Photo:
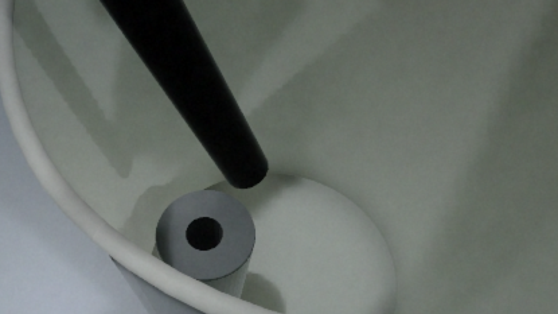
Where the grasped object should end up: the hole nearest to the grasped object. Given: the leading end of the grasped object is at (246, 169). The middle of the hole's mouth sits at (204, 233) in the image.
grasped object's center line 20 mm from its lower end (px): (183, 67)
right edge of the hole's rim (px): (223, 234)
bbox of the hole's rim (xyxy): [185, 217, 222, 250]
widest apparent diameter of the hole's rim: 38 px
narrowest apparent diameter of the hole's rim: 33 px
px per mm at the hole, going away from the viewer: 5.5
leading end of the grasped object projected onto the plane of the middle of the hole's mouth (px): (232, 254)
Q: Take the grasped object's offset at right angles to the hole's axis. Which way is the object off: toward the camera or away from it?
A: Toward the camera, 3.3 mm.
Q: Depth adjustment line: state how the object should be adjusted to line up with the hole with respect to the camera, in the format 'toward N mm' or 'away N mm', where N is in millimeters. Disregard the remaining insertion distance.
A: away 3.3 mm
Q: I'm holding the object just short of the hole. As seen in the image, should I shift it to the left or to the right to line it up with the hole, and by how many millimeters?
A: To the left, 4.8 mm
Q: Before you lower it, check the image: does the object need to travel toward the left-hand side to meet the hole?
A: Yes
